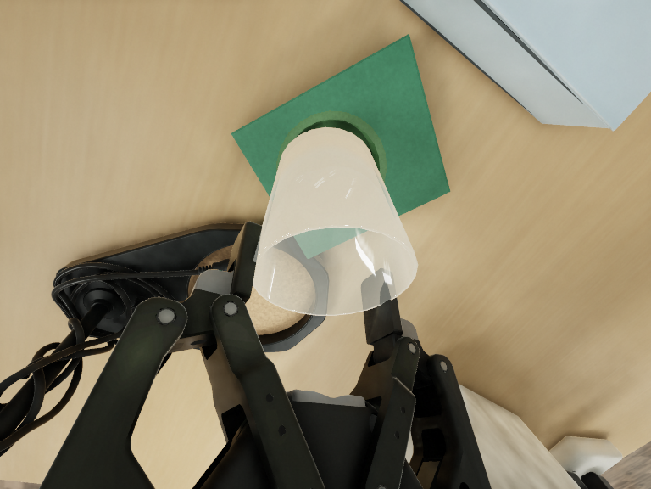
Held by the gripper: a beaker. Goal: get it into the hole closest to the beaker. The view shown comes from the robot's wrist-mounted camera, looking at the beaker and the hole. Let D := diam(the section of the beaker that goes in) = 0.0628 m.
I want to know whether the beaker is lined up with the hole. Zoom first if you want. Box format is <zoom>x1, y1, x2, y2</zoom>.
<zoom>150, 20, 430, 300</zoom>
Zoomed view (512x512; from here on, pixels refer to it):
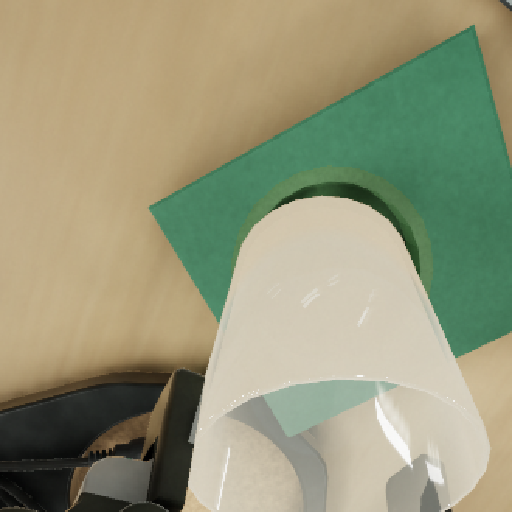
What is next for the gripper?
Tilt the beaker's back end 3° to the right and 24° toward the top of the picture, pivoting on its leading end. Move the beaker 5.4 mm to the right and 2.7 mm toward the bottom of the picture. Then slide it straight in.
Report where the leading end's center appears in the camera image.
(322, 279)
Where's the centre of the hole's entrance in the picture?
(333, 278)
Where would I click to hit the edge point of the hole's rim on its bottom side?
(332, 361)
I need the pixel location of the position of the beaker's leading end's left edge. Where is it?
(235, 278)
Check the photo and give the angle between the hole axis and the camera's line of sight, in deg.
14
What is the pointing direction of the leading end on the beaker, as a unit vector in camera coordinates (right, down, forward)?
[-0.04, -0.77, 0.63]
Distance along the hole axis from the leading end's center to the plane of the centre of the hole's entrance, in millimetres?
Unclear when looking along the axis: probably 0 to 17 mm. A look from the side would settle it.
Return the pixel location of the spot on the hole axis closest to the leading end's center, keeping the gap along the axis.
(338, 286)
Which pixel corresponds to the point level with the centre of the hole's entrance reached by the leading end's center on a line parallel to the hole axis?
(319, 271)
